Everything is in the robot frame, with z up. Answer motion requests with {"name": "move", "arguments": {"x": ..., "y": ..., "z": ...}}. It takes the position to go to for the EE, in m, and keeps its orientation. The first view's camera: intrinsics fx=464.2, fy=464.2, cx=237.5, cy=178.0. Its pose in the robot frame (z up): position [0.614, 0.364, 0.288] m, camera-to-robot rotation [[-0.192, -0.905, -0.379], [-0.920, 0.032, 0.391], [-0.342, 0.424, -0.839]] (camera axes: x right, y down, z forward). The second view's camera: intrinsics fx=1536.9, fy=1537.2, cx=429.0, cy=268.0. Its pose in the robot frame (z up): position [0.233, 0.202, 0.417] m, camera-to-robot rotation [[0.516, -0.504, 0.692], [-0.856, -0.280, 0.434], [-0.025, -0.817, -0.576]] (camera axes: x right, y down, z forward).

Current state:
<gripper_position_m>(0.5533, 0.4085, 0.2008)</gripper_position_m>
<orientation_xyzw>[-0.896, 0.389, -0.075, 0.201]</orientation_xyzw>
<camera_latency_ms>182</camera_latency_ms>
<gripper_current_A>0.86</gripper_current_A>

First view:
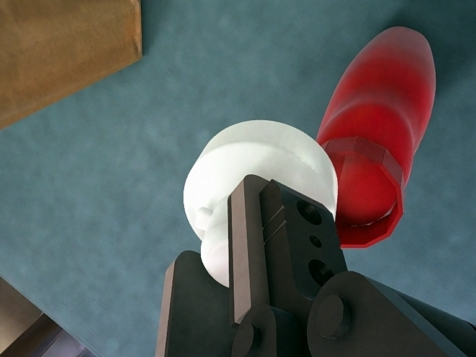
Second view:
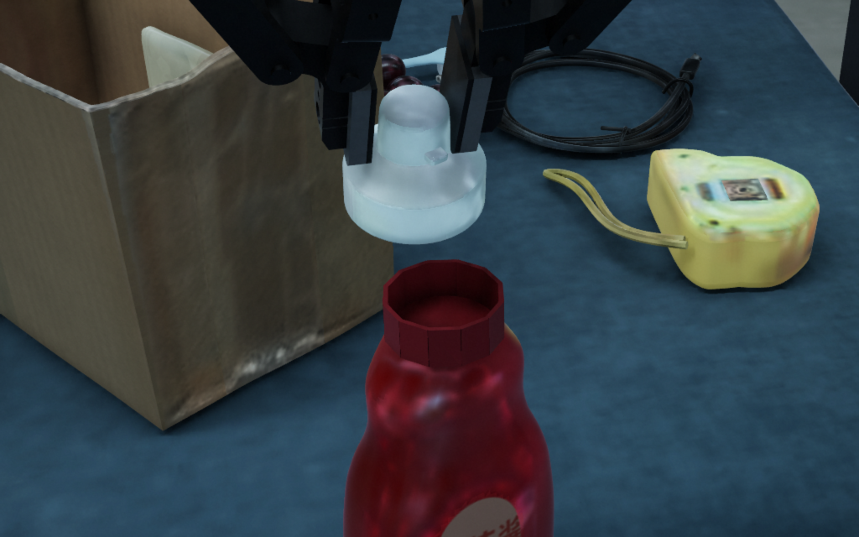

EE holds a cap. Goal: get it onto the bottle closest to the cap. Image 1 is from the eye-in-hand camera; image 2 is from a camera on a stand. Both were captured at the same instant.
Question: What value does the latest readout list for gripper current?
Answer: 0.86 A
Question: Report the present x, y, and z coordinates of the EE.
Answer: (0.5533, 0.4085, 0.2008)
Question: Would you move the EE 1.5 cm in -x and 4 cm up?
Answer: {"name": "move", "arguments": {"x": 0.5383, "y": 0.4085, "z": 0.2408}}
